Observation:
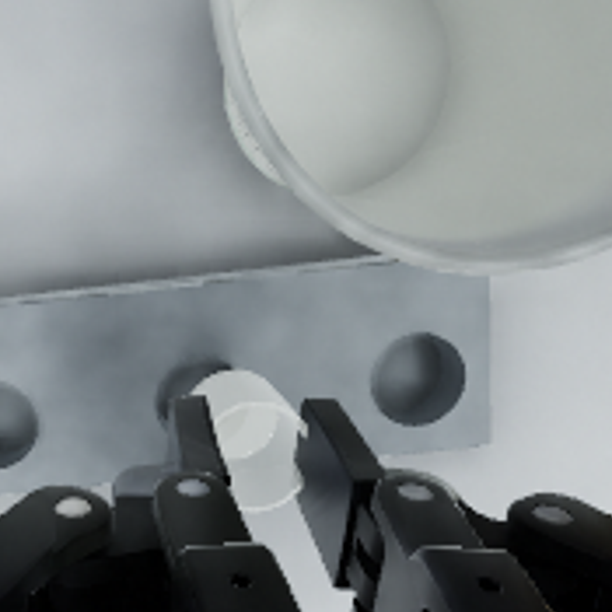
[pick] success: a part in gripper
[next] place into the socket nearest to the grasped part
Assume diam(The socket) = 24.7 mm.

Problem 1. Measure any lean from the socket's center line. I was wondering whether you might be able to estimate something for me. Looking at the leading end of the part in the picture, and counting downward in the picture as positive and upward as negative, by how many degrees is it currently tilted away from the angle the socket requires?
-4°
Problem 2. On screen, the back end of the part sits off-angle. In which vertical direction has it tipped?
Down
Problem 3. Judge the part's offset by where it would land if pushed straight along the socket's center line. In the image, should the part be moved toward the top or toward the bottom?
Bottom
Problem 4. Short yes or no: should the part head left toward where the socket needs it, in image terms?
Yes
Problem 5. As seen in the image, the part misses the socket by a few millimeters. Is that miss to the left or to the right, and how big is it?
To the right, 4.8 mm
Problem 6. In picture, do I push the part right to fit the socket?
No
